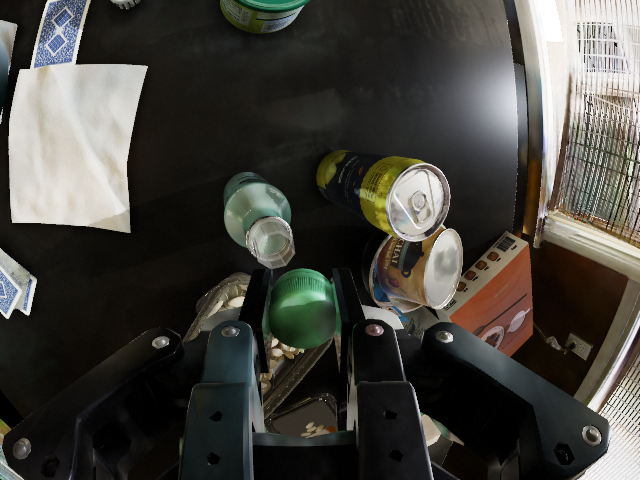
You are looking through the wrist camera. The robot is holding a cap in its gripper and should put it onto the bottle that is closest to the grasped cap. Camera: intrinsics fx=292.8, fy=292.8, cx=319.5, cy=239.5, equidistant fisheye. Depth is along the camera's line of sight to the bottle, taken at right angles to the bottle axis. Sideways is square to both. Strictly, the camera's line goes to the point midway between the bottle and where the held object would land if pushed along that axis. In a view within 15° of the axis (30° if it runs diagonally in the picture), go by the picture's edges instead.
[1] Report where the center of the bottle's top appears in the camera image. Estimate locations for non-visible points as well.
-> [275, 250]
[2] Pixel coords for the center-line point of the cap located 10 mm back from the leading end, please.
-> [302, 309]
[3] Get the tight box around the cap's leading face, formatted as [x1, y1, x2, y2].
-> [272, 268, 333, 320]
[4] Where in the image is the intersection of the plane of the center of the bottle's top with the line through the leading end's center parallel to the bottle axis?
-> [283, 261]
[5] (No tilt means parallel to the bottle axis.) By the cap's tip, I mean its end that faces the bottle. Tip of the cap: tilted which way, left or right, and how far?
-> 15° to the right
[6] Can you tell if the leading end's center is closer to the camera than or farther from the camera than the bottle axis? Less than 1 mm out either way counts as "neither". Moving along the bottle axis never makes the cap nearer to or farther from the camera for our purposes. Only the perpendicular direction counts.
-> farther
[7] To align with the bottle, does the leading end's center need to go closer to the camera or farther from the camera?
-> closer
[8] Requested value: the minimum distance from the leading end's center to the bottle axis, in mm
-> 7.7
